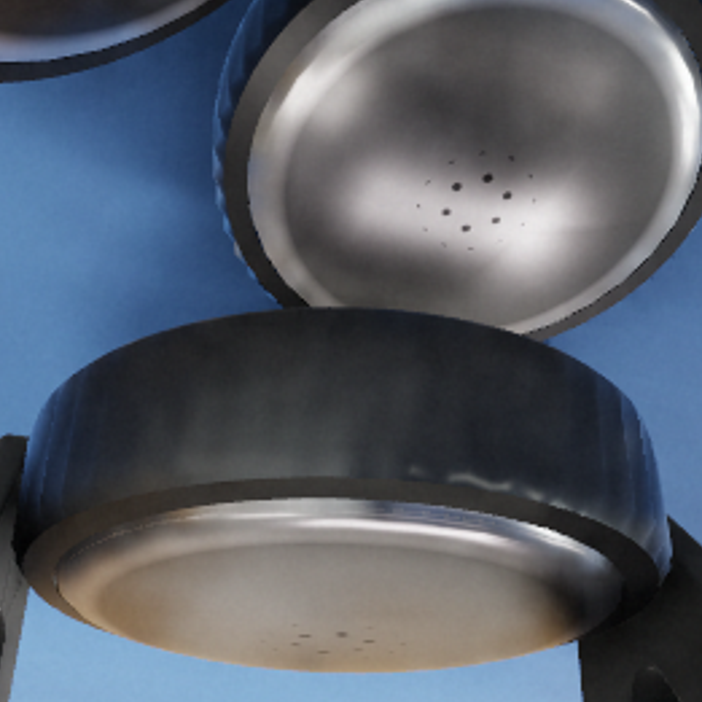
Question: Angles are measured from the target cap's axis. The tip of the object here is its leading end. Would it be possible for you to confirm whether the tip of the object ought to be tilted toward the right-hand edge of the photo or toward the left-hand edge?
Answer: It ought to be tilted toward the left-hand edge.
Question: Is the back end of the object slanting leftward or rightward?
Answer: It slants leftward.
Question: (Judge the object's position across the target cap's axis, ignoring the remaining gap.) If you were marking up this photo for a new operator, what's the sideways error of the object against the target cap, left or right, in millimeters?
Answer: Left, 19 mm
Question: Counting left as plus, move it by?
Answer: -19 mm
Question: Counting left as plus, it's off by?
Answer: 19 mm
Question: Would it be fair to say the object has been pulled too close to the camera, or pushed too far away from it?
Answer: pushed
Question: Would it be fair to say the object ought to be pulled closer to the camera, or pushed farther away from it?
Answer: pulled
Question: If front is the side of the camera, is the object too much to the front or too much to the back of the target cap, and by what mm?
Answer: Too much to the back, 10 mm.
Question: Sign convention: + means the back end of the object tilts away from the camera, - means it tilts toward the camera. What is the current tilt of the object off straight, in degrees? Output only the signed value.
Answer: +13
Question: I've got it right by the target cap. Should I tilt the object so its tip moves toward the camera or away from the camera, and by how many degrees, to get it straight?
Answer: Tip away from the camera, 13°
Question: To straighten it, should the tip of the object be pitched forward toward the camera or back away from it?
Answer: The tip should be pitched back away from the camera.
